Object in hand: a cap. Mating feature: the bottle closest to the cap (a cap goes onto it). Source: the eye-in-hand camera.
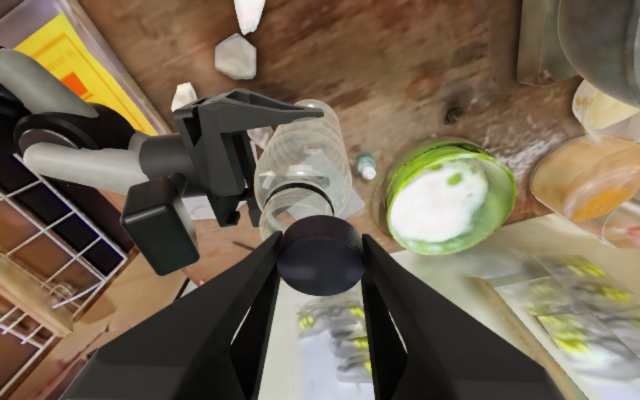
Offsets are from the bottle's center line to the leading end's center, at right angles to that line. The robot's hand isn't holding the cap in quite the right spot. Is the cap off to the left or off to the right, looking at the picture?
It's off to the right.
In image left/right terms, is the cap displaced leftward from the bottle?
No
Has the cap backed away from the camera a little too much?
Yes
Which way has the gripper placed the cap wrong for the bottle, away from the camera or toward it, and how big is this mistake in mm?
Away from the camera, 2.2 mm.
